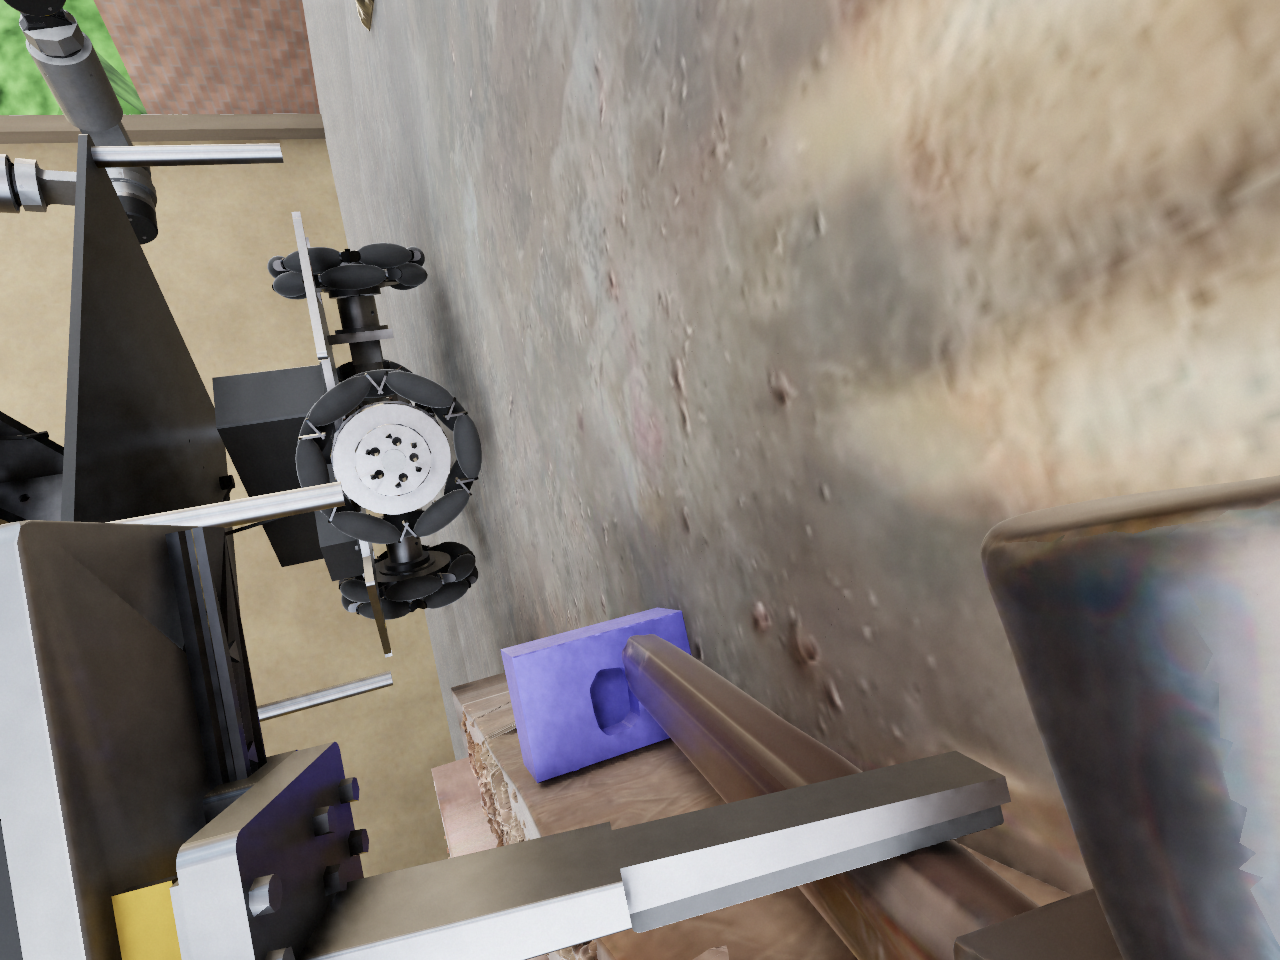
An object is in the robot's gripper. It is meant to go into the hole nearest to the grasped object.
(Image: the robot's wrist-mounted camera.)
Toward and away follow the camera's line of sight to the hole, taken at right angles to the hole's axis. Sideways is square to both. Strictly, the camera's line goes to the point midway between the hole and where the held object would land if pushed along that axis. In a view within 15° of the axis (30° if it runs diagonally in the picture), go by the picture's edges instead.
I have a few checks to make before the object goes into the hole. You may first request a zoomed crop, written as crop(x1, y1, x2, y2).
crop(580, 510, 880, 810)
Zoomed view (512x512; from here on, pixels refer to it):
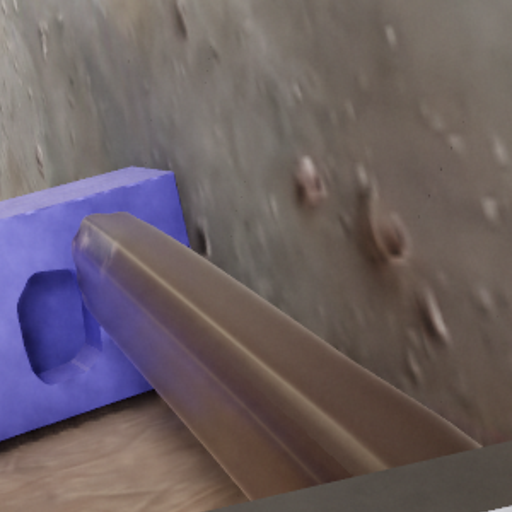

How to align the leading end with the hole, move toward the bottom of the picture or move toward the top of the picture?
Down

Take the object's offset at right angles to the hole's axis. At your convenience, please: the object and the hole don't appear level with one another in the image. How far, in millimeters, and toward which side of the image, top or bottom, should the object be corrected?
Toward the bottom, 20.6 mm

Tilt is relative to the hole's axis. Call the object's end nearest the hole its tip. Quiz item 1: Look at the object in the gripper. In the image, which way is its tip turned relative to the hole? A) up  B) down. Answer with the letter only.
A

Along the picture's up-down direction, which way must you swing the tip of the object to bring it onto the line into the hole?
Downward

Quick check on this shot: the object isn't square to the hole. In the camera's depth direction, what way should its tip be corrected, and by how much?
Toward the camera, 8°

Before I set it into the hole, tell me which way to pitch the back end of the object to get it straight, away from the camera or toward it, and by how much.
Away from the camera by 8°

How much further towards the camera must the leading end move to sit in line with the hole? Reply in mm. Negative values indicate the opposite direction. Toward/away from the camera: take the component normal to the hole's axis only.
4.0
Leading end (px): (112, 262)
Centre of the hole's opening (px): (60, 323)
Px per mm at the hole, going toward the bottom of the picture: 3.7
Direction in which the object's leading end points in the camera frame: [-0.17, 0.09, 0.98]
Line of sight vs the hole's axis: 20 degrees
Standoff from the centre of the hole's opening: 8.2 mm
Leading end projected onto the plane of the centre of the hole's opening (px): (102, 259)
